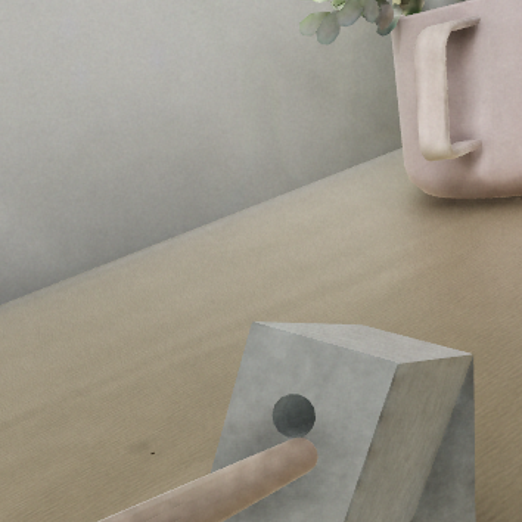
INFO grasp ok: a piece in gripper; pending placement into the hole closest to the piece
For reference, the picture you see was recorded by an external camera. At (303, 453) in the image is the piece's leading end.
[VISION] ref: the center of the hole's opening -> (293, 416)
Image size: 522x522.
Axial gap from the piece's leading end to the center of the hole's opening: 0.008 m
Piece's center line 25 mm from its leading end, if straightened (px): (191, 493)
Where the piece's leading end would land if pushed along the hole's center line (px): (329, 444)
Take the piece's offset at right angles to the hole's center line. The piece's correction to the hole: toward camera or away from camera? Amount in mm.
Away from camera, 3 mm.
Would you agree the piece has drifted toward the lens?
Yes
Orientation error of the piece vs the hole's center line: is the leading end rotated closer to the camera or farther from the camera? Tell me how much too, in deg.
Closer, 3°
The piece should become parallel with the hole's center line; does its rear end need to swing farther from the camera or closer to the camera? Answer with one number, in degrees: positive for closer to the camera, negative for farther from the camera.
+3
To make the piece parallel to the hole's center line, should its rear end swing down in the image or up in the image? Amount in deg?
Up, 3°
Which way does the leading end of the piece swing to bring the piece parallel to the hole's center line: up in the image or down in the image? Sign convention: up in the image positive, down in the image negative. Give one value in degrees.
-3
